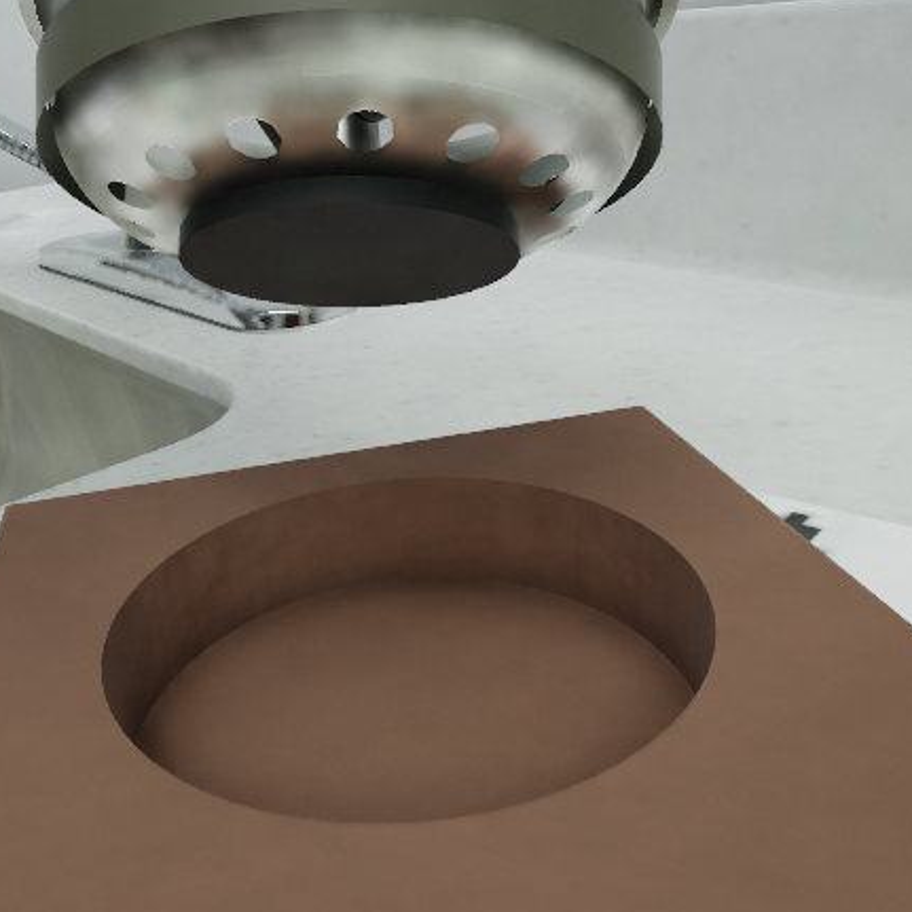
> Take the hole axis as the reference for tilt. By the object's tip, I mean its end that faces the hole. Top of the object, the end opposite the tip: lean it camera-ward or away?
Camera-ward

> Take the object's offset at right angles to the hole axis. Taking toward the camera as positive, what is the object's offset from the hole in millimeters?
-9.4 mm

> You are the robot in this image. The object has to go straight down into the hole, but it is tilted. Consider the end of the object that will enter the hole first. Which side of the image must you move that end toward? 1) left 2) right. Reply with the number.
2

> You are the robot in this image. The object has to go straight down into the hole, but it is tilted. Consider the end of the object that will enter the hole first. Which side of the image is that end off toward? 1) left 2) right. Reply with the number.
1

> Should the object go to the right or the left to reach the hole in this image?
The right

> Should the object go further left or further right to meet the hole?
right

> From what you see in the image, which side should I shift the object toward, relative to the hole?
The right
